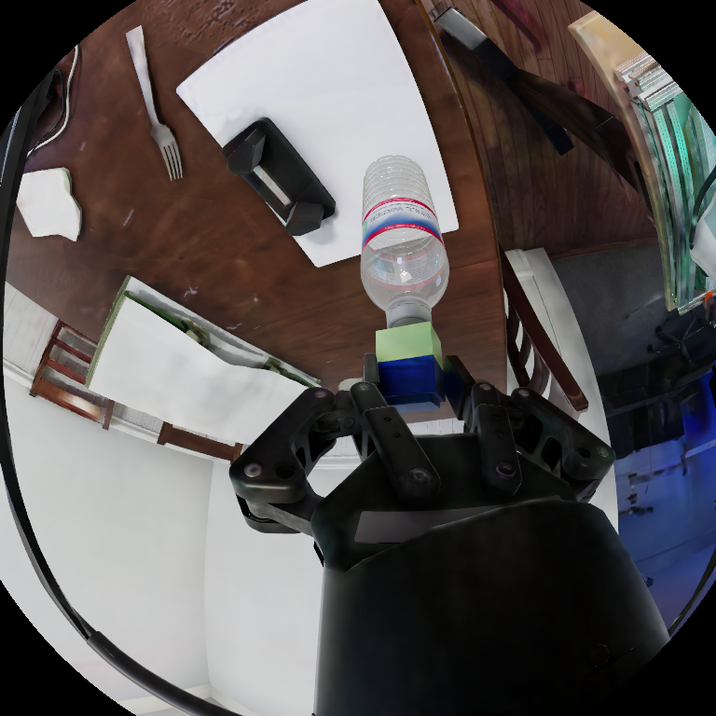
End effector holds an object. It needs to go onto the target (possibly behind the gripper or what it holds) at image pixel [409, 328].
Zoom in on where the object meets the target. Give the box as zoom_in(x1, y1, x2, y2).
zoom_in(350, 300, 500, 450)
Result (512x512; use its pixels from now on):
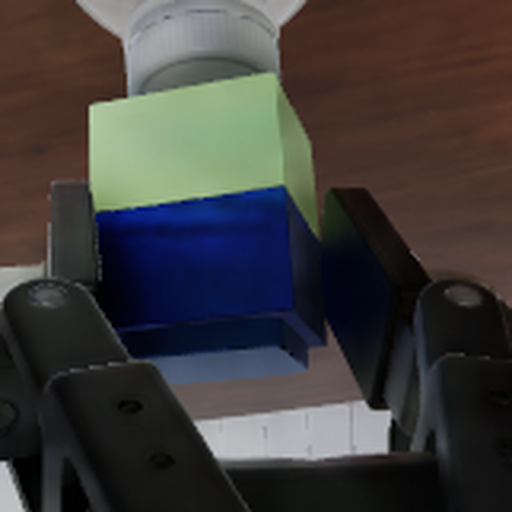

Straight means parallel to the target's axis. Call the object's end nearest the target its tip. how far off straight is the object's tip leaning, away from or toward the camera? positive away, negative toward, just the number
-8.0°

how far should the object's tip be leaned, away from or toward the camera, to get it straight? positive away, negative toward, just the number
+8.0°

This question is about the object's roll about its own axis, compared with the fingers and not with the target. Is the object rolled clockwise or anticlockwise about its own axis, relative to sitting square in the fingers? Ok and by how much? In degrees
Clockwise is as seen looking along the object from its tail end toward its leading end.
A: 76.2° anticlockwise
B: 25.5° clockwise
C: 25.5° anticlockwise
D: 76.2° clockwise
C

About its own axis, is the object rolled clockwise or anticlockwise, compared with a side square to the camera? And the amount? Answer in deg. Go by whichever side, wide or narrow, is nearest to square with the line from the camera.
Anticlockwise, 14.7°
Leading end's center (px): [206, 124]
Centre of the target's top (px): [205, 96]
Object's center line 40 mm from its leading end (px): [217, 349]
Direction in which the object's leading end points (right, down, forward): [0.01, -0.94, 0.34]
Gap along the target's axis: 5.6 mm
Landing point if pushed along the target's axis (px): [204, 98]
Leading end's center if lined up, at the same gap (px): [207, 123]
